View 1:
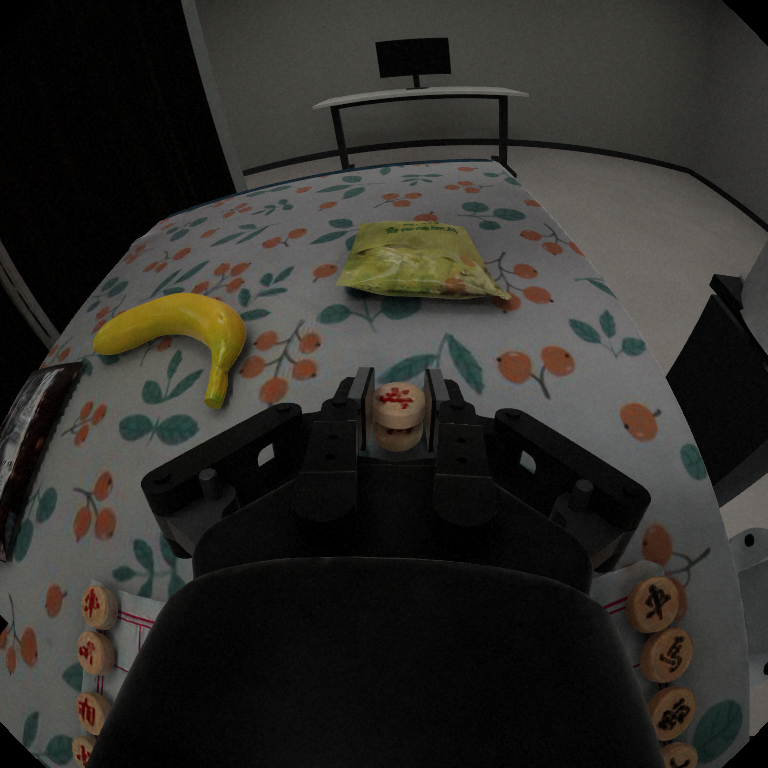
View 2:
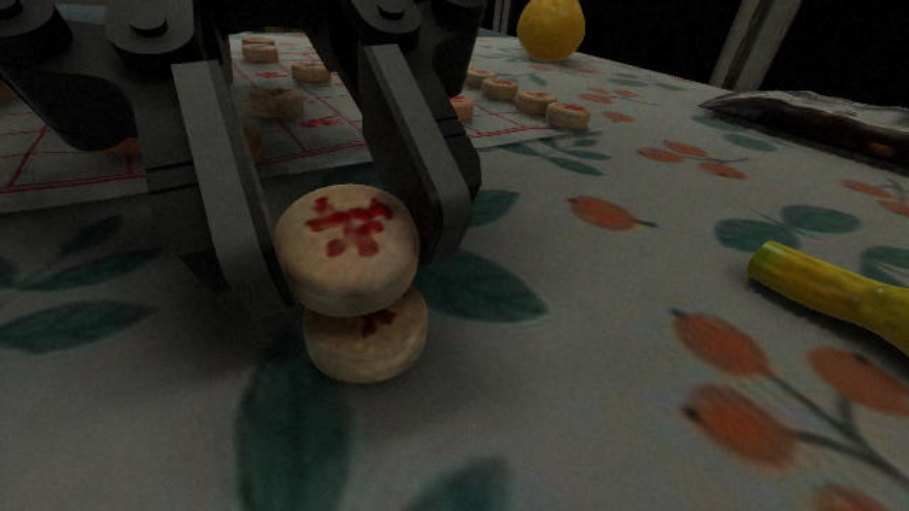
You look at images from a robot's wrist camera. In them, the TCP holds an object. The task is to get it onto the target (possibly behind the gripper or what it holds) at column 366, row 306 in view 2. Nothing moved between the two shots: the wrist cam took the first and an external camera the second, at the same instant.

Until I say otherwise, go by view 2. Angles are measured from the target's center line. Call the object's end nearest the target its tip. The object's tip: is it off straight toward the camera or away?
Away, by 17°.
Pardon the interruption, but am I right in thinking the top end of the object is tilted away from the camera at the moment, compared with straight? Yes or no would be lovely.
No
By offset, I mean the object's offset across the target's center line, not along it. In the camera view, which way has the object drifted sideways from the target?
To the left
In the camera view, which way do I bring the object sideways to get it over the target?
To the right
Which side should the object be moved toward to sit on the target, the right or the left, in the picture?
right
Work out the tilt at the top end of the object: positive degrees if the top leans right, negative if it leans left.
-2°
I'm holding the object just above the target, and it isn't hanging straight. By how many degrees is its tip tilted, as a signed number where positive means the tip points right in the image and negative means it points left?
2°
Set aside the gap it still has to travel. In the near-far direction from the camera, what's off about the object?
It's too far from the camera.
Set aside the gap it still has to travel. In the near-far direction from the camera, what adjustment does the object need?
Move it nearer the camera.
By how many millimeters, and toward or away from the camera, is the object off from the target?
2 mm away from the camera.
